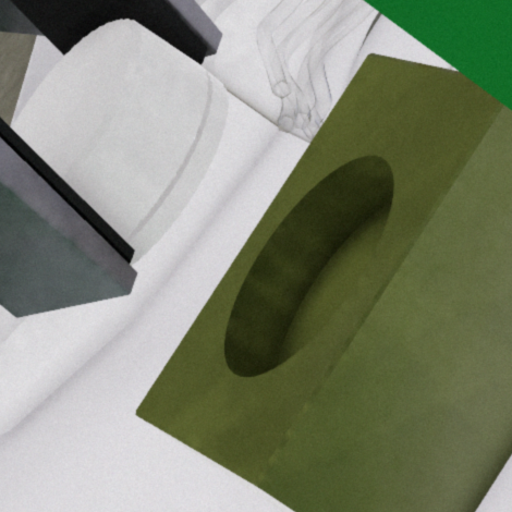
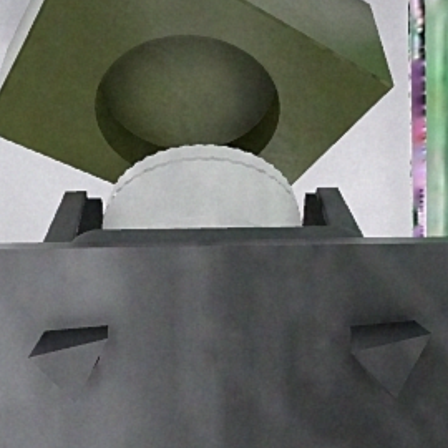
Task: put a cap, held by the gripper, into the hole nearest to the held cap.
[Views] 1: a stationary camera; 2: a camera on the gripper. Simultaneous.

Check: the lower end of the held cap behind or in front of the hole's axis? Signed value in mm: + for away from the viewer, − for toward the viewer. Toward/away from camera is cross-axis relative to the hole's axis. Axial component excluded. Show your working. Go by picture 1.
Picture 1: leading end at (151, 180), hole at (307, 265)
Picture 2: leading end at (201, 216), hole at (187, 114)
Let g be the gap along the axis, d the offset away from picture 1's camera, and s the offset downward in picture 1
s ≈ 3.2 mm
In picture 1 it looks 27.9 mm out along the axis: 0.93 g + 0.37 d = 27.9
In picture 2 it looks 3.4 mm across the axis (right is positive): -0.57 d + 0.82 s = 3.4
Solving: g = 30.5 mm, d = -1.4 mm
=> -1.4

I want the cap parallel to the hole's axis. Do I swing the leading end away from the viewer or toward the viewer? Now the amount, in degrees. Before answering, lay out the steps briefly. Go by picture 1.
If it were straight, the cap would be seen about 71° from end-on
It's seen about 70° from end-on
Its rear end leans 71 - 70 = 1° toward the viewer, so its leading end points away from the viewer
=> Toward, 1°

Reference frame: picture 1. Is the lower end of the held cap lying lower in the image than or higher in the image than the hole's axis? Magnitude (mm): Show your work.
Leading end at (151, 180), hole at (307, 265)
Gap along the axis ≈ 30.6 mm
Pushed straight in, it lands at (299, 283)
Its miss has a component of 19.6 px toward the bottom of the picture
Scale that way ≈ 6.19 px/mm
Offset = 19.6 / 6.19 = 3.2 mm
=> Lower, 3.2 mm

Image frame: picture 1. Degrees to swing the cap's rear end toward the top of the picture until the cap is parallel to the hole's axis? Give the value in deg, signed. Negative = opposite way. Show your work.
Leading end at (151, 180)
10 mm back along its center line: (102, 146)
If it were straight, that would be at (101, 146)
The difference has a component of 0.5 px toward the bottom of the picture
At about 6.38 px/mm, that's 0.5 / 6.38 = 0.1 mm
Its rear end leans asin(0.1 / 10) = 1° that way, so its leading end points toward the top of the picture
=> 1

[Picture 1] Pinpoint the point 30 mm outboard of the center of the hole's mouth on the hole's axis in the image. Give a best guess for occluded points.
(163, 164)

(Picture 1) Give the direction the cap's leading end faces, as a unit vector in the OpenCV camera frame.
[0.75, 0.53, 0.39]

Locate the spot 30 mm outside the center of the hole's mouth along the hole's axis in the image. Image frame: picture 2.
(184, 211)

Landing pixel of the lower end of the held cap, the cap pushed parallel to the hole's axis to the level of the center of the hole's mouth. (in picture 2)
(202, 117)
